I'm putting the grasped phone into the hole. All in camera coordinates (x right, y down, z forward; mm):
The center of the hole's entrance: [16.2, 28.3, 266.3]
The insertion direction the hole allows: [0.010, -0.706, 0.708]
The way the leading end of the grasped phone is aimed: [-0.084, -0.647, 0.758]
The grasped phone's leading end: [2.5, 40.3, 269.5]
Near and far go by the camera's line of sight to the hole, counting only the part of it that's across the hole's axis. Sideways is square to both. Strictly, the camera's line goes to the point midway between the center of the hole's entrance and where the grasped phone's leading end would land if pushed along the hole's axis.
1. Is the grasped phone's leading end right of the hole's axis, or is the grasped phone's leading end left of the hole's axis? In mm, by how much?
14.0 mm left
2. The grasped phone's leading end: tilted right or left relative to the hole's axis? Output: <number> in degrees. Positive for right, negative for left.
-6
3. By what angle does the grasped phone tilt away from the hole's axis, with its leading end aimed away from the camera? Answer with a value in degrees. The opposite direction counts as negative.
4
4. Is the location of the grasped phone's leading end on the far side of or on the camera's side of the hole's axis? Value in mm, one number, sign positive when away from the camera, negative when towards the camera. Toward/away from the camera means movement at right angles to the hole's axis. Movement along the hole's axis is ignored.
10.2
